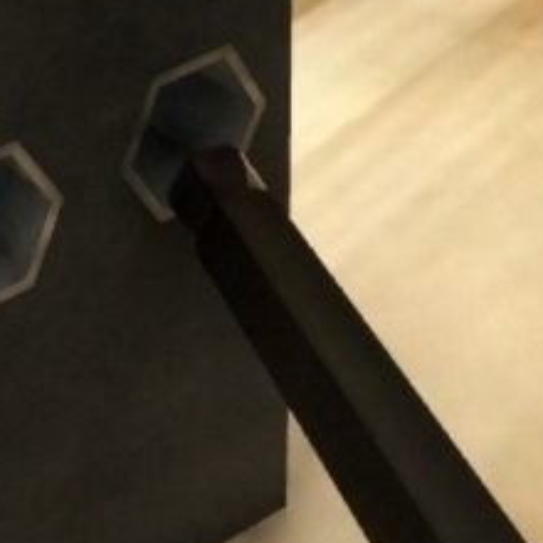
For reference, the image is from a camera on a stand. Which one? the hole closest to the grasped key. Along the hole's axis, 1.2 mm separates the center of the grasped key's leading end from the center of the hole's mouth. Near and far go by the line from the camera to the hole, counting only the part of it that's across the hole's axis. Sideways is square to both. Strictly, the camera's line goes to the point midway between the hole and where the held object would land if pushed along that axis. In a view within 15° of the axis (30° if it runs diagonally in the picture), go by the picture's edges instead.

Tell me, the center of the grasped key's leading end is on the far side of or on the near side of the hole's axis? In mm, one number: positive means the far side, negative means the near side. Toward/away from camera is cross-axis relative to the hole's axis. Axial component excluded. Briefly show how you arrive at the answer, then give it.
Leading end at (202, 172), hole at (194, 135)
Gap along the axis ≈ 1.2 mm
Pushed straight in, it lands at (193, 166)
Its miss has a component of 17.9 px to the far side
Scale that way ≈ 6.94 px/mm
Offset = 17.9 / 6.94 = 2.6 mm
So: +2.6
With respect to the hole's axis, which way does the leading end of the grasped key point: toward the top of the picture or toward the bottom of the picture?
up
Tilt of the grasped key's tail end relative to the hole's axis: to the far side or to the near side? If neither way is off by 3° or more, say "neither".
near side
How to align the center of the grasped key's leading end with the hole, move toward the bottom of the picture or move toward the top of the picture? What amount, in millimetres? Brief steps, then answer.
Leading end at (202, 172), hole at (194, 135)
Gap along the axis ≈ 1.2 mm
Pushed straight in, it lands at (193, 166)
Its miss has a component of 26.5 px toward the bottom of the picture
Scale that way ≈ 10.67 px/mm
Offset = 26.5 / 10.67 = 2.5 mm
So: up, 2.5 mm
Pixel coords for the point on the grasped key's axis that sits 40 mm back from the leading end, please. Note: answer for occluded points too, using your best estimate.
(403, 485)
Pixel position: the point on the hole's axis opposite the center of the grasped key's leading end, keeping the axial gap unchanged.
(203, 141)
